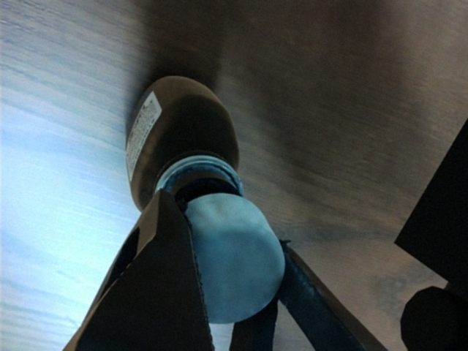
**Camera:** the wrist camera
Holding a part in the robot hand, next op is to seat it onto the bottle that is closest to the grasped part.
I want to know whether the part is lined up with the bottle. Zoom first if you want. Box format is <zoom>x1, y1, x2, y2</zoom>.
<zoom>90, 90, 330, 330</zoom>
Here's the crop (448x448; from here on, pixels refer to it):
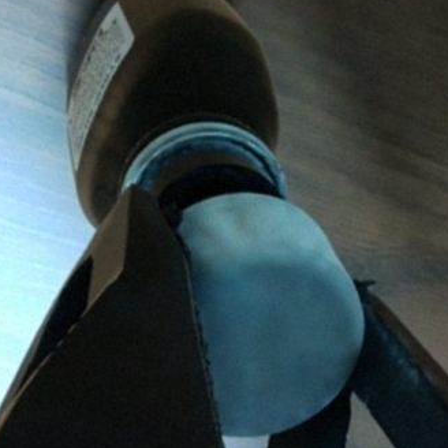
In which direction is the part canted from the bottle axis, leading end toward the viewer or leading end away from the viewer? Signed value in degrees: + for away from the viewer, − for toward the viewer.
-1
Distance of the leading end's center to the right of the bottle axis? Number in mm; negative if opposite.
-0.9
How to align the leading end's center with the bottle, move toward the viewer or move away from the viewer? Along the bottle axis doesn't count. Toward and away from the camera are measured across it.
Away
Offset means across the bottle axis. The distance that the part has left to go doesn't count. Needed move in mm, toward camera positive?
-2.7 mm
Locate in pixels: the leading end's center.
(235, 289)
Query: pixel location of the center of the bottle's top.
(218, 234)
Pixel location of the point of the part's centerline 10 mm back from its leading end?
(250, 324)
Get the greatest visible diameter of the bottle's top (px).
149
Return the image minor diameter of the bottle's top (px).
130
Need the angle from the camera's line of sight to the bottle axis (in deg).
27
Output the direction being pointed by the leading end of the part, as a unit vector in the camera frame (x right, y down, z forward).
[-0.23, -0.35, 0.91]
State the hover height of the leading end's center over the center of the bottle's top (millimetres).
23.2
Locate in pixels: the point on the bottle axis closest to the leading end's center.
(247, 302)
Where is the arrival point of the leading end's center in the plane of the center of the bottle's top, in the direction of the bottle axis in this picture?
(207, 222)
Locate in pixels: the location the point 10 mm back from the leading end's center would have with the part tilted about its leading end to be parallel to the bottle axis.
(249, 324)
